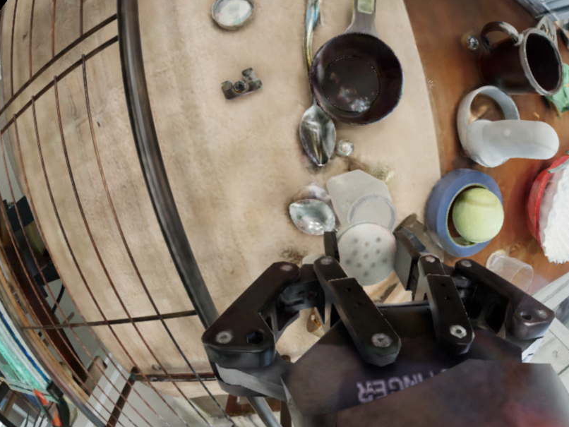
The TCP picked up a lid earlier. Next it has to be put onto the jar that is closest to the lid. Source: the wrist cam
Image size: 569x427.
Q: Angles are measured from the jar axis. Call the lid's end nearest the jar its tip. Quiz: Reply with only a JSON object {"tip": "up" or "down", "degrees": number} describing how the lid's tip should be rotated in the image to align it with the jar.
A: {"tip": "up", "degrees": 12}
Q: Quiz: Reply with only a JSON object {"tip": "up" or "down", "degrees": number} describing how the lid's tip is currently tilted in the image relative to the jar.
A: {"tip": "down", "degrees": 12}
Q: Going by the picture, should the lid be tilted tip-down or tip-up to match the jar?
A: tip-up
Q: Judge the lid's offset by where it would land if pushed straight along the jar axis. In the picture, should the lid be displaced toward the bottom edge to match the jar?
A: No
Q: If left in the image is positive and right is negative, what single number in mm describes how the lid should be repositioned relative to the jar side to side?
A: -15 mm
